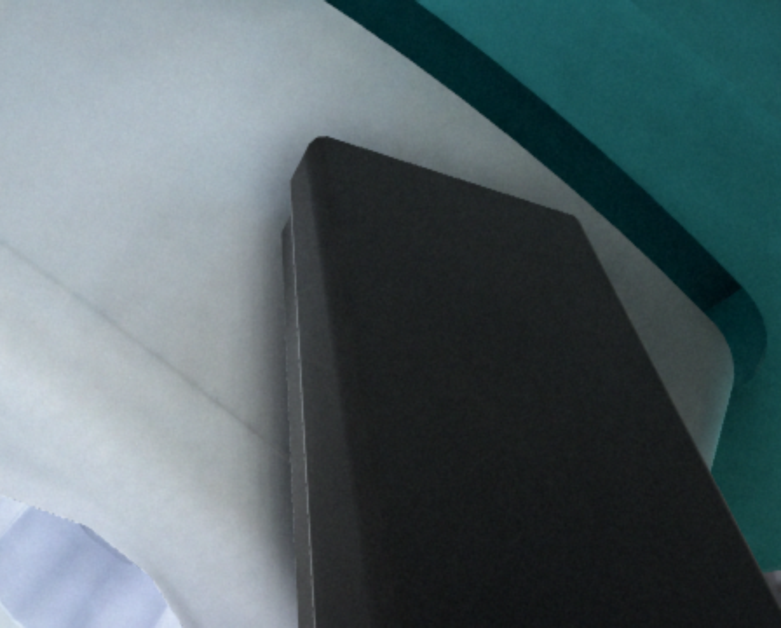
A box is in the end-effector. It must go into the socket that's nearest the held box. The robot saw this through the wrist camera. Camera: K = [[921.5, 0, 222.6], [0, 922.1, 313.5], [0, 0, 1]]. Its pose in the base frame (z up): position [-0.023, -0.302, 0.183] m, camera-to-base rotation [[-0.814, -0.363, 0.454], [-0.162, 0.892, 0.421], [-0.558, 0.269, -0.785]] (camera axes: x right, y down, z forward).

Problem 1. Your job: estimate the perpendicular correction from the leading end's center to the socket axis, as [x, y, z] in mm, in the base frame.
[-0.4, -0.6, 0.3]
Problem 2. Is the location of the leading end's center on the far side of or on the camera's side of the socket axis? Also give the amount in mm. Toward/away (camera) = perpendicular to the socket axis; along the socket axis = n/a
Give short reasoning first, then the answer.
Leading end at (322, 263), socket at (349, 230)
Gap along the axis ≈ 5.4 mm
Pushed straight in, it lands at (346, 233)
Its miss has a component of 4.4 px away from the camera
Scale that way ≈ 5.39 px/mm
Offset = 4.4 / 5.39 = 0.8 mm
Answer: 0.8 mm to the far side
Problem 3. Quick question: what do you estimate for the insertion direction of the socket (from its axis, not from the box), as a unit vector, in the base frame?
[0.00, -0.47, -0.88]
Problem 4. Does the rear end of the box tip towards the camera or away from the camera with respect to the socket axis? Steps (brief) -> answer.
If it were straight, the box would be seen about 54° from end-on
It's seen about 50° from end-on
Its rear end leans 54 - 50 = 4° towards the camera, so its leading end points away from the camera
Answer: towards
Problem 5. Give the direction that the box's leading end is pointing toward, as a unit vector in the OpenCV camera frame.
[0.52, -0.65, 0.55]
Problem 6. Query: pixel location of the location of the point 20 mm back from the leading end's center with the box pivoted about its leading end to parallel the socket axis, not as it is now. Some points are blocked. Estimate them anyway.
(223, 385)
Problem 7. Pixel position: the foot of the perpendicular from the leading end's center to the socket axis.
(325, 259)
